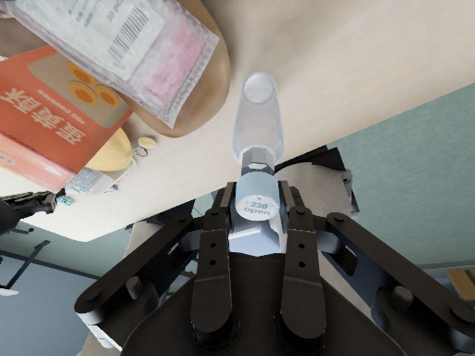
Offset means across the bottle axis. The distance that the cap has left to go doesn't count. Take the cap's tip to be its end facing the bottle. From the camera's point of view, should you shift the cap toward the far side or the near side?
The near side
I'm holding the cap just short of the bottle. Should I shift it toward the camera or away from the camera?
I should shift it toward the camera.
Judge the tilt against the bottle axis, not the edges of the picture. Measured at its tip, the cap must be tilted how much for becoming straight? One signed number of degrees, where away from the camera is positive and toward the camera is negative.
-3.6°
